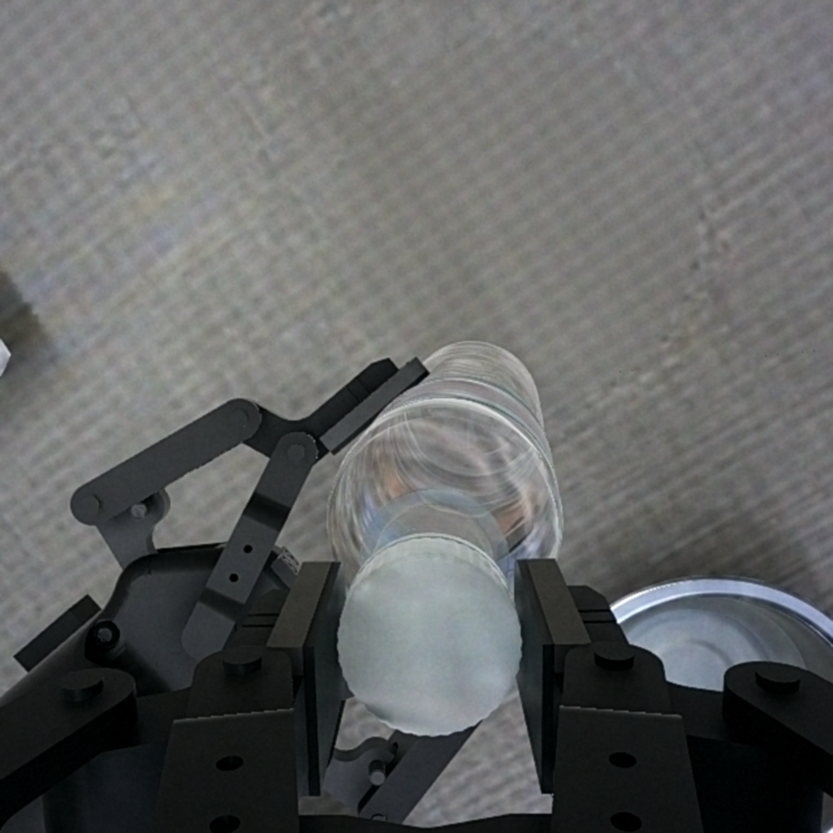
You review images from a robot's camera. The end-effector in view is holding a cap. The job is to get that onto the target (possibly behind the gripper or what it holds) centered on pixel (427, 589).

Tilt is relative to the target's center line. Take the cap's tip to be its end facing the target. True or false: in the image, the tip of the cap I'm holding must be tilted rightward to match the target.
True
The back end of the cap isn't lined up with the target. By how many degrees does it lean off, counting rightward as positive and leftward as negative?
+2°
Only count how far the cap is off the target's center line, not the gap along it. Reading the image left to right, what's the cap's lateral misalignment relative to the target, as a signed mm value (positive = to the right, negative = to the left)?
+1.6 mm
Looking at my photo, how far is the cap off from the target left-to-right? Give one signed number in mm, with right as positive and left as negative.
+1.6 mm
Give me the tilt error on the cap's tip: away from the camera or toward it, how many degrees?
Away from the camera, 9°
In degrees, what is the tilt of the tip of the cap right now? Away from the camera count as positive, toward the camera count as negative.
+9°
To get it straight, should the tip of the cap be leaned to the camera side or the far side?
Lean it 9° to the camera side.
